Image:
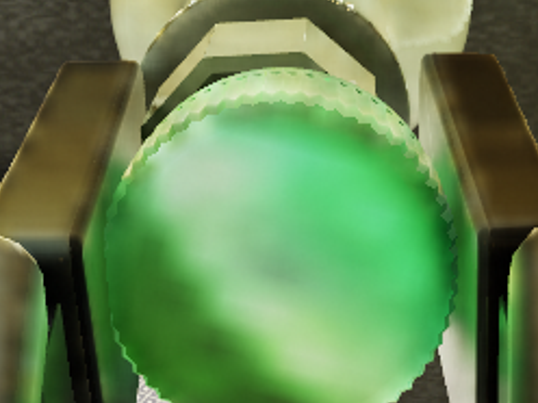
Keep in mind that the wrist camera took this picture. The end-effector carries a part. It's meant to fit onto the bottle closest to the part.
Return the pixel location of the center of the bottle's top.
(262, 168)
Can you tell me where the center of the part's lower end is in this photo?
(283, 225)
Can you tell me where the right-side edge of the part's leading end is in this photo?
(440, 246)
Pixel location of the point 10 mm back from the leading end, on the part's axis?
(280, 255)
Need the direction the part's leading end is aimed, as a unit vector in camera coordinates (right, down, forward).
[-0.02, -0.15, 0.99]
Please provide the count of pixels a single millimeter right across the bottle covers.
11.9
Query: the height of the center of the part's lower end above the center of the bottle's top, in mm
3.5
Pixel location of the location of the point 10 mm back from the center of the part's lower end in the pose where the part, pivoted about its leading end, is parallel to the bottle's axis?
(278, 274)
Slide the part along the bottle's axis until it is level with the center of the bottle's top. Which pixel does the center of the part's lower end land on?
(285, 209)
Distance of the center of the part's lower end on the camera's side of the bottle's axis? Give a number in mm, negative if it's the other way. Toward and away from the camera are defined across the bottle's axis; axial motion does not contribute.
-3.4
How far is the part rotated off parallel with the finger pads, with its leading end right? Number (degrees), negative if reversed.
0
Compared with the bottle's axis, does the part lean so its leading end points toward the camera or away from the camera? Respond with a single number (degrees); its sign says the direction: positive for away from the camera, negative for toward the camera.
9
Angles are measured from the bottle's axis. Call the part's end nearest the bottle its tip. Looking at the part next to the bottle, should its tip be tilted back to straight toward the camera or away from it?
Its tip should be tilted back toward the camera.
